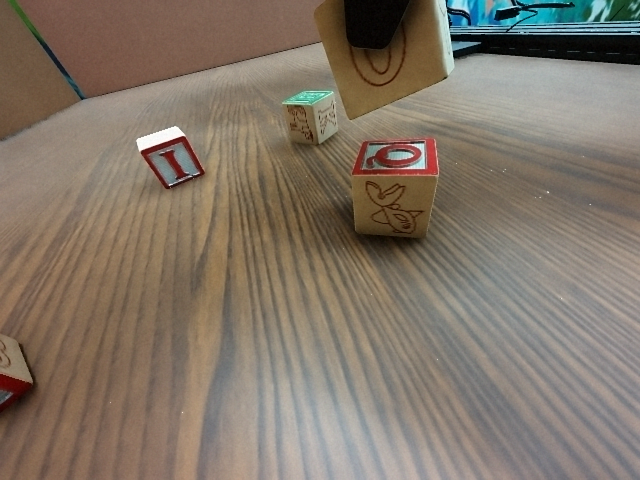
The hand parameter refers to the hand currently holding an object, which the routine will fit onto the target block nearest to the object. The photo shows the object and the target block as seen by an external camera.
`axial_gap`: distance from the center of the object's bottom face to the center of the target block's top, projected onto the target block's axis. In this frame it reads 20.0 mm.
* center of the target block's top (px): (395, 154)
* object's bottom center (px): (402, 95)
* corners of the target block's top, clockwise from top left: (362, 140), (435, 136), (440, 174), (349, 174)
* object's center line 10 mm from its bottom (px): (394, 61)
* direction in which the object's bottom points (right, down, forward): [0.40, 0.81, 0.42]
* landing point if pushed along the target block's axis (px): (398, 151)
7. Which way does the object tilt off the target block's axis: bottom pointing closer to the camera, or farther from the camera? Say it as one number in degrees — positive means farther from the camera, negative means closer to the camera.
-11.4
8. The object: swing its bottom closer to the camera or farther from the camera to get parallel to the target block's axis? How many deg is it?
11.4 degrees farther
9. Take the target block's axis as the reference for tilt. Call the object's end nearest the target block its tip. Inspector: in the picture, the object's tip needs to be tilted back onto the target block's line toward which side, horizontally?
Left
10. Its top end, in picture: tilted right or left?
left
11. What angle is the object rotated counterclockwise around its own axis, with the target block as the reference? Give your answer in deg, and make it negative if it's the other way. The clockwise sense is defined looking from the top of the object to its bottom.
-8.7
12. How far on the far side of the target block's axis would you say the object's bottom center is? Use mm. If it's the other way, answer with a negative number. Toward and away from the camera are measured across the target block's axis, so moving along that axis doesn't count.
+2
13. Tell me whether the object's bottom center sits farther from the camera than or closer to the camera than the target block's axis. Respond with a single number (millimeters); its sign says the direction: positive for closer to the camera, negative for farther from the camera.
-2
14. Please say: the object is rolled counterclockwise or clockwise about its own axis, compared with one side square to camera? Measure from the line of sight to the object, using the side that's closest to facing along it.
clockwise
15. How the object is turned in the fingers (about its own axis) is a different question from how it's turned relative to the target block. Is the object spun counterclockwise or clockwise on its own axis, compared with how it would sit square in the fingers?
clockwise
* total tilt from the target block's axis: 21.2 degrees
